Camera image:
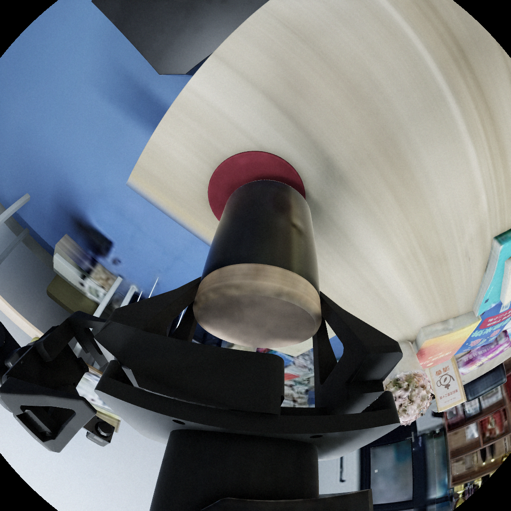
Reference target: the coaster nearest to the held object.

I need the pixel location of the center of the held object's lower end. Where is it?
[267, 219]
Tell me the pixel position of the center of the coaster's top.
[256, 199]
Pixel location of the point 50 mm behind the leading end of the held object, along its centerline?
[263, 259]
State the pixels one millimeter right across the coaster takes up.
1.1
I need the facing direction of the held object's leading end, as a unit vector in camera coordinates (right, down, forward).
[0.10, -0.72, 0.69]
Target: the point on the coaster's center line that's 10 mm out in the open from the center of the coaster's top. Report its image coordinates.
[255, 204]
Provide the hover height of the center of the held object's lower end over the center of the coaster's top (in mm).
16 mm
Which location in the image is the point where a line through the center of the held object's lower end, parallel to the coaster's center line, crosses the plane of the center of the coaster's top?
[268, 210]
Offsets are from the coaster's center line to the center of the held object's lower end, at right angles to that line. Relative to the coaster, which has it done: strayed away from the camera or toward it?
away
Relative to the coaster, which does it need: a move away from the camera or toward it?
toward
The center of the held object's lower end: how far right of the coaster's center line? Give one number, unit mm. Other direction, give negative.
13
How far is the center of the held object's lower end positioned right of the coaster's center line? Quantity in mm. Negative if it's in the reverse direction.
13
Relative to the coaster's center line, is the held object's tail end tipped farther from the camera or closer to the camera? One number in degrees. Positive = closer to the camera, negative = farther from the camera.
-5.2
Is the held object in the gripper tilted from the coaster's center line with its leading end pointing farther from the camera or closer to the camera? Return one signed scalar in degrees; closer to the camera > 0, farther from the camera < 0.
5.2
